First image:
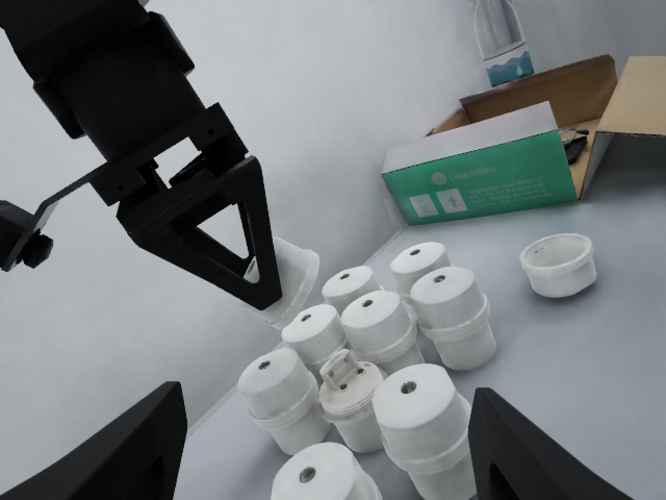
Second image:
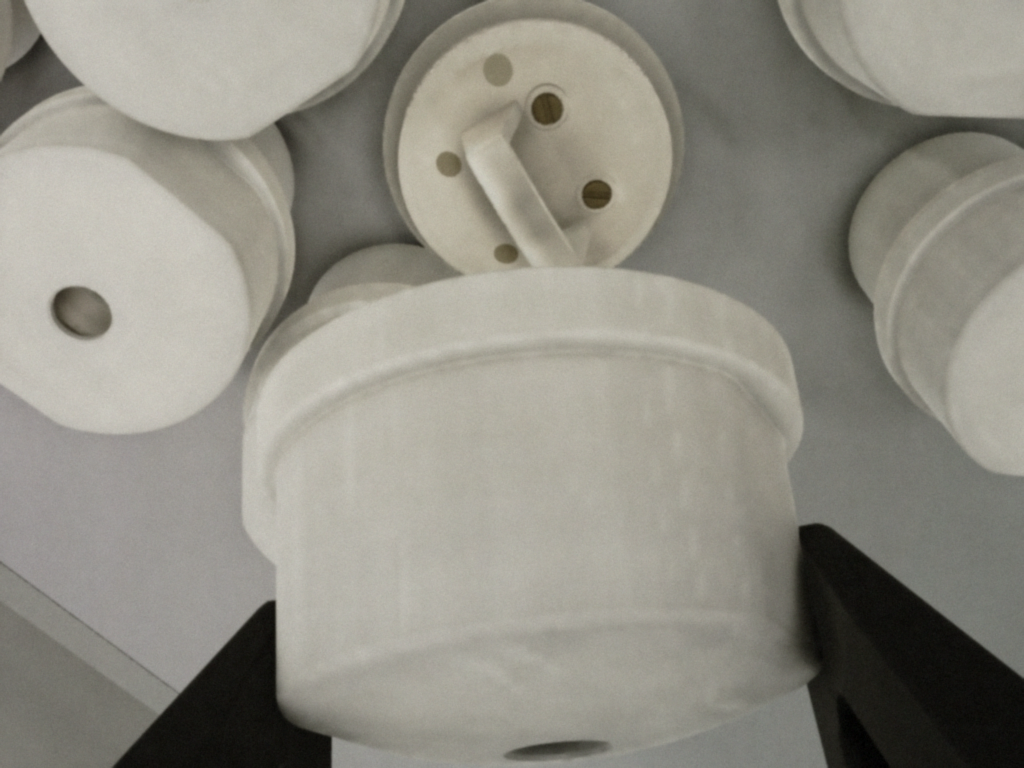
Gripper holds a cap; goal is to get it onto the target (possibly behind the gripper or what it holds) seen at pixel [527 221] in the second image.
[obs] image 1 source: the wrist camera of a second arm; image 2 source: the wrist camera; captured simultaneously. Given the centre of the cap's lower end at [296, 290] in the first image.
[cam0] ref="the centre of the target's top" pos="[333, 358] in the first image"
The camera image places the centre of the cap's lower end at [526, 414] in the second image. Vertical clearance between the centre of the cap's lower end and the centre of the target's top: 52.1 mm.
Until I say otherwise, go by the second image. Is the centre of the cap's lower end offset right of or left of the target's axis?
Left

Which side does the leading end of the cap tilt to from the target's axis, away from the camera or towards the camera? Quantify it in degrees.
Towards, 33 degrees

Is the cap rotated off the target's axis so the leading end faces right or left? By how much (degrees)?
Left, 1 degree

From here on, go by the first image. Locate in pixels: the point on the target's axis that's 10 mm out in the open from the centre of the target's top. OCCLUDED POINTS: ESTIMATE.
[326, 346]

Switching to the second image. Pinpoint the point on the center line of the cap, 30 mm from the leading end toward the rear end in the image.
[557, 736]

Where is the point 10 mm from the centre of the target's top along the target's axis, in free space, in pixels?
[530, 247]

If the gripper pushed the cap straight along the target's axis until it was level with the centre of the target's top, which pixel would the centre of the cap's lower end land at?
[513, 223]

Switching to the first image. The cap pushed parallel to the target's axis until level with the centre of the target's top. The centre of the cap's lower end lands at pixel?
[332, 357]

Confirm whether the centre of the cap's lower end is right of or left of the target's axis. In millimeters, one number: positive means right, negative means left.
-0.1
